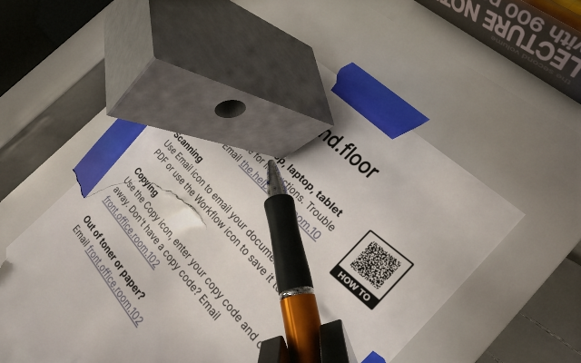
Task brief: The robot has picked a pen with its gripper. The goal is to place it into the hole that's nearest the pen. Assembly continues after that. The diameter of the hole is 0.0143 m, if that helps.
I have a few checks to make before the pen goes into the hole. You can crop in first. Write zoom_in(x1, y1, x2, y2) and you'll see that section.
zoom_in(110, 10, 420, 320)
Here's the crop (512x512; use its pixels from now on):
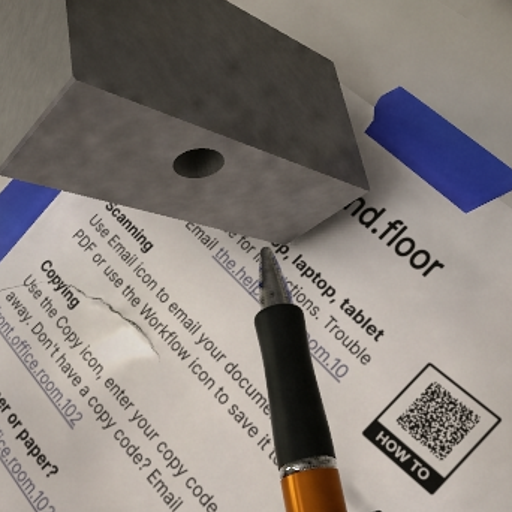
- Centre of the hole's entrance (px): (198, 163)
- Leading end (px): (265, 249)
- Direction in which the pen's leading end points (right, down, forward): [-0.19, -0.86, 0.47]
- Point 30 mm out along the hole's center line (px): (215, 260)
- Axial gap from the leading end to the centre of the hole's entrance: 33.7 mm
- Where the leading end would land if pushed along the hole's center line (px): (242, 136)
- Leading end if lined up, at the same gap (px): (217, 273)

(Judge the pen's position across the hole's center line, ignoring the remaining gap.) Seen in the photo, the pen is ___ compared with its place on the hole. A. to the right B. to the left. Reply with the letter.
A

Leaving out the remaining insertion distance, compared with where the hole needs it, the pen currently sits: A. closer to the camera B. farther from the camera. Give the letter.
A

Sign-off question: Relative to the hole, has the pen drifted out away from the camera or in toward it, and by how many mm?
In toward the camera, 9.0 mm

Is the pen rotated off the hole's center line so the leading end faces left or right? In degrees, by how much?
Right, 1 degree

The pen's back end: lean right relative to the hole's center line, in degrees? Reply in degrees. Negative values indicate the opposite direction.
-1

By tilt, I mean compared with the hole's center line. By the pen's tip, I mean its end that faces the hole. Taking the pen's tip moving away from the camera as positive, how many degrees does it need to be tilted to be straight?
-6°
